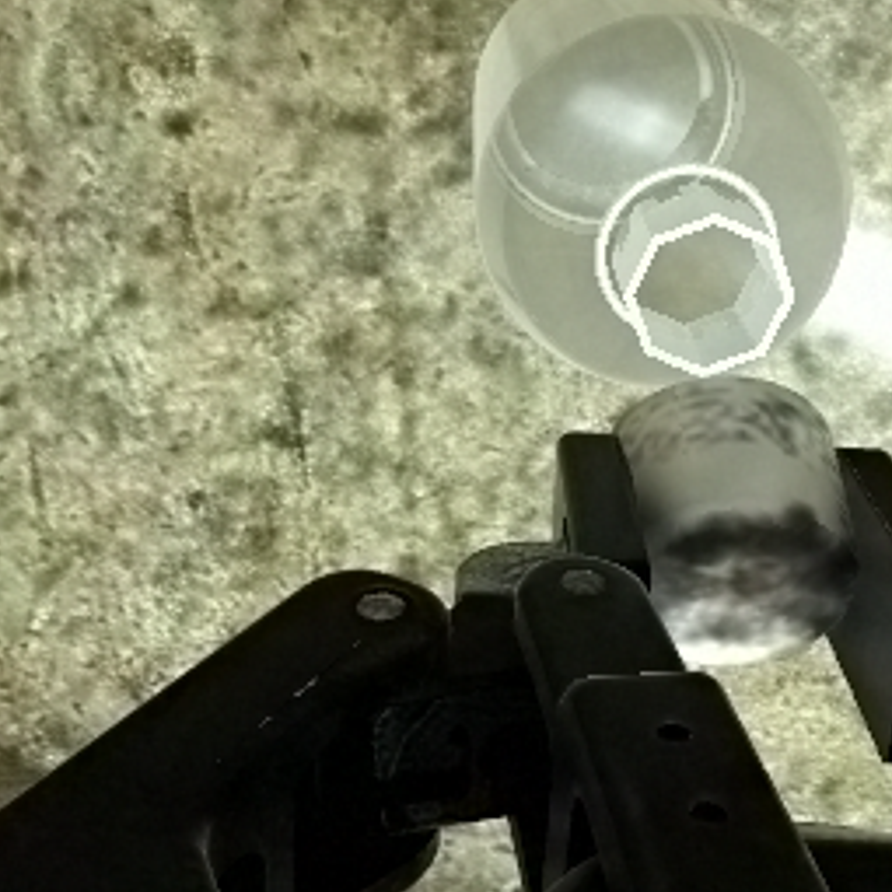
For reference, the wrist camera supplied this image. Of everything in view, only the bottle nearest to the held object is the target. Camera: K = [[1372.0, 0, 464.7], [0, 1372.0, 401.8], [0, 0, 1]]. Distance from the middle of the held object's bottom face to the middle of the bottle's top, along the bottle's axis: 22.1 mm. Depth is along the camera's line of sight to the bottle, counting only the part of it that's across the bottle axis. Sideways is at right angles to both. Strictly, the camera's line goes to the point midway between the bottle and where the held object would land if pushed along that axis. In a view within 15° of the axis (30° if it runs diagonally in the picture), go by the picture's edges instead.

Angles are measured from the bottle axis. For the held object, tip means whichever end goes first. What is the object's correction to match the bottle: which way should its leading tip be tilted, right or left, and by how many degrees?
Left, 10.6 degrees

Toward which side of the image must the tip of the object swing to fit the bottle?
Left

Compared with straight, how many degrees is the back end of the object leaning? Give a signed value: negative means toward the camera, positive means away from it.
+19.3°

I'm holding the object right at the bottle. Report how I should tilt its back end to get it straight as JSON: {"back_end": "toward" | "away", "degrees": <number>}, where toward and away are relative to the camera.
{"back_end": "toward", "degrees": 19.3}

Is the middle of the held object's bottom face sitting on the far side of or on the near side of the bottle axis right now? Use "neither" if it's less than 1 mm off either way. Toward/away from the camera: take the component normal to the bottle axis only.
Far side

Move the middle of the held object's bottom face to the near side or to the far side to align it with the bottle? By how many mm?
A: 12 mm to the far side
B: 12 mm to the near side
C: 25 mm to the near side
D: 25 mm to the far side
B

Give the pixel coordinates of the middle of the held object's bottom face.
(716, 460)

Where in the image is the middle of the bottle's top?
(709, 297)

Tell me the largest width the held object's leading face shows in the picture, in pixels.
232 px

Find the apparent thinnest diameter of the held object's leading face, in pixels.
158 px

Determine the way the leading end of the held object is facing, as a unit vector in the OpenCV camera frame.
[0.03, -0.69, 0.73]

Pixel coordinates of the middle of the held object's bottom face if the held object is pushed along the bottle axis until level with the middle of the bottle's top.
(691, 396)
